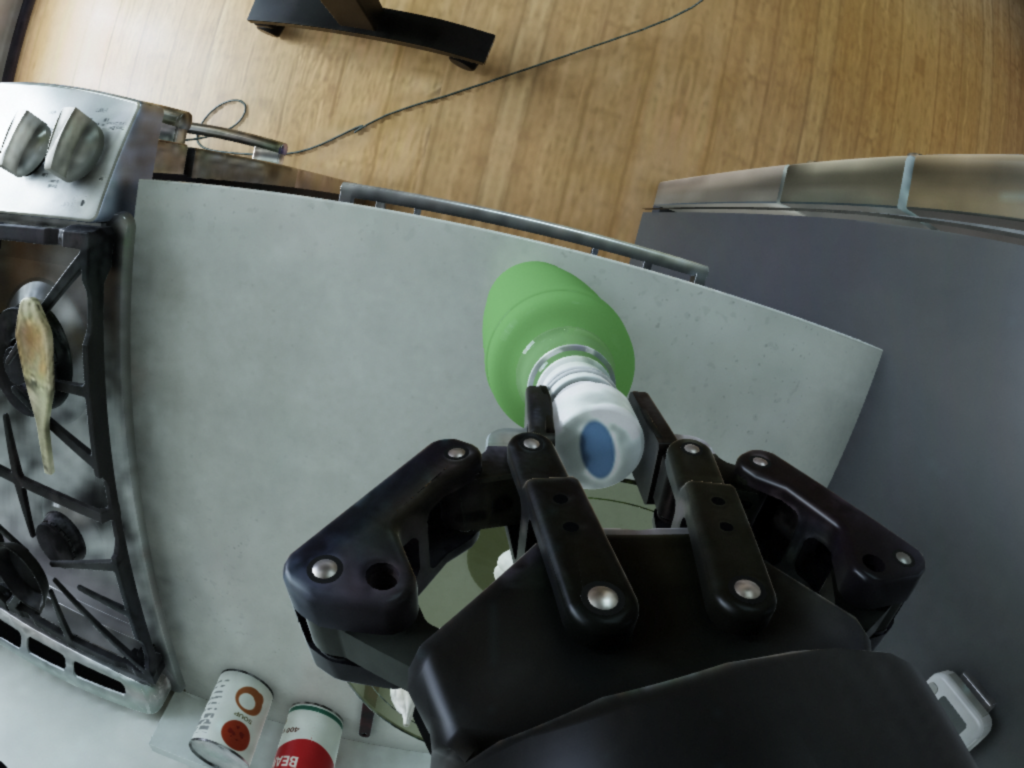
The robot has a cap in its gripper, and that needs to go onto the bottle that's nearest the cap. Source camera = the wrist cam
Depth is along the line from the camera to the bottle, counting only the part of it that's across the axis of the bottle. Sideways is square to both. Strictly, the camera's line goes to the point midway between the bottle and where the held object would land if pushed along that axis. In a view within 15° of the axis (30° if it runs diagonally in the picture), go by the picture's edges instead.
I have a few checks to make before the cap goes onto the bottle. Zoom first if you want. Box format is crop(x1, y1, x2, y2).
crop(490, 320, 660, 490)
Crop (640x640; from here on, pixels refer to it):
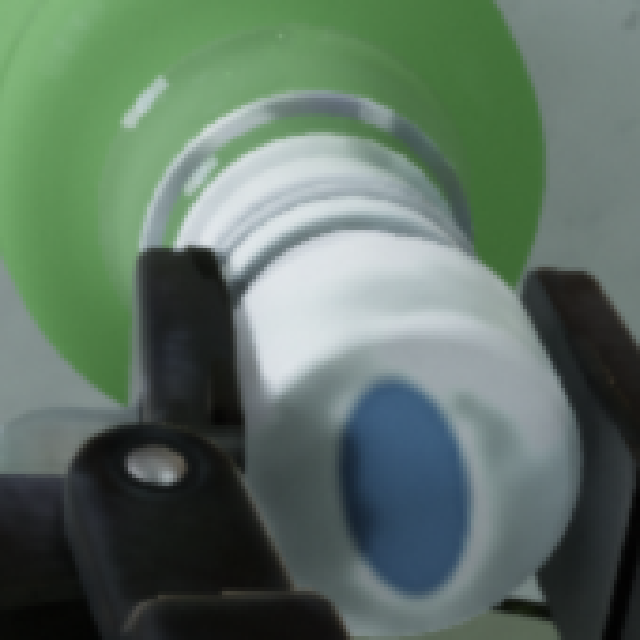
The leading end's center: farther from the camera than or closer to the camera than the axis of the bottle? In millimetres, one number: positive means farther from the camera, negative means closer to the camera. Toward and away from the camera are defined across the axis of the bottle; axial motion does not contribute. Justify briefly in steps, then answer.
Leading end at (374, 393), bottle at (352, 349)
Gap along the axis ≈ 3.6 mm
Pushed straight on, it lands at (366, 377)
Its miss has a component of 31.4 px farther from the camera
Scale that way ≈ 10.22 px/mm
Offset = 31.4 / 10.22 = 3.1 mm
=> 3.1
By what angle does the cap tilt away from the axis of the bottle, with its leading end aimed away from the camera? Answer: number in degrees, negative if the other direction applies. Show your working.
If it were straight, the cap would be seen about 26° from end-on
It's seen about 29° from end-on
Its rear end leans 29 - 26 = 3° farther from the camera, so its leading end points closer to the camera
=> -3
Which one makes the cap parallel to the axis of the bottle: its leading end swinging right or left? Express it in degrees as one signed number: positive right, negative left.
-4
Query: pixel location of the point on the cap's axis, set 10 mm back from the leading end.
(392, 449)
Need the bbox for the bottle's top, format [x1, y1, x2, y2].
[206, 210, 493, 481]
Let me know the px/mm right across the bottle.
11.3
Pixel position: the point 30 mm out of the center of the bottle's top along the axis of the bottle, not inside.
(425, 501)
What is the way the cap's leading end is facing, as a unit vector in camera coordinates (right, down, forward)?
[-0.01, -0.39, 0.92]
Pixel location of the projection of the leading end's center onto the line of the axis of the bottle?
(359, 365)
